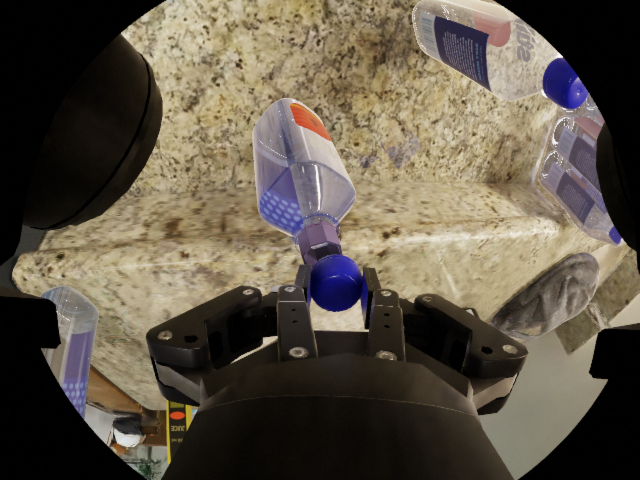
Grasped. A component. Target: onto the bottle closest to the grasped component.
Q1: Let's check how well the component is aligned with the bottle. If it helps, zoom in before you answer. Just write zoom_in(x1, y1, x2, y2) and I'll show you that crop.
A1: zoom_in(280, 210, 380, 310)
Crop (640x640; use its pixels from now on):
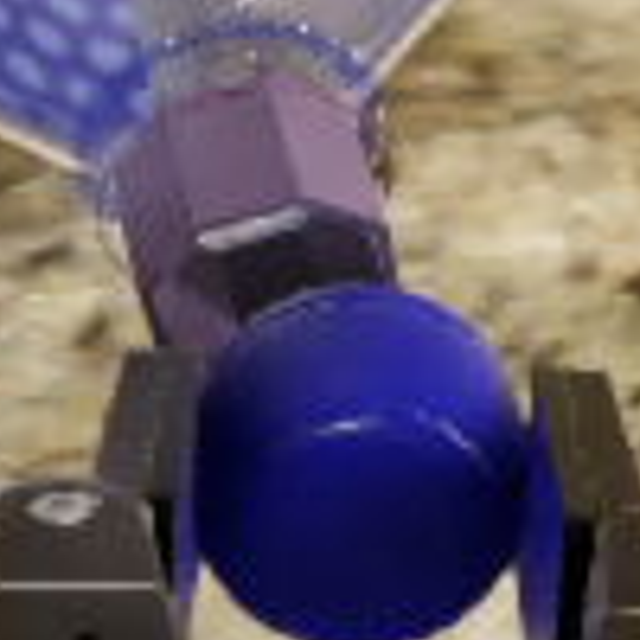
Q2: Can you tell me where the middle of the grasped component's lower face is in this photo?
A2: [357, 419]
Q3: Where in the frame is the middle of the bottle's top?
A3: [271, 293]
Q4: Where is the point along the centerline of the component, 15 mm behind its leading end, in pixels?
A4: [358, 506]
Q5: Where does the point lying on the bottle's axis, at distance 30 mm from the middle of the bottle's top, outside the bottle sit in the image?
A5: [342, 548]
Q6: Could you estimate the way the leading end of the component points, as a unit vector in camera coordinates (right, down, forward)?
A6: [0.04, -0.43, 0.90]
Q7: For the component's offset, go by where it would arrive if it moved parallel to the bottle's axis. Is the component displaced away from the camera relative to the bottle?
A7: Yes
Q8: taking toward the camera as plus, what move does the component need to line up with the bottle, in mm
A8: +9.5 mm
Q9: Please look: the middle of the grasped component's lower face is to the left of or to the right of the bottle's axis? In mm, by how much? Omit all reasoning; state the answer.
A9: 4.6 mm right
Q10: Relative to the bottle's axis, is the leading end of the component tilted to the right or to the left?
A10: Right
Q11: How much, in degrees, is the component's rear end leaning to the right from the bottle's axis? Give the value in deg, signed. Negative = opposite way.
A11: -9
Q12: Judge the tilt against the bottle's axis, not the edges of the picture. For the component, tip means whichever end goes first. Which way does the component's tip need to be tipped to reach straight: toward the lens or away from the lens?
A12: Toward the lens, by 24°.
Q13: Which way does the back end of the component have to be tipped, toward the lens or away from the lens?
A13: Away from the lens
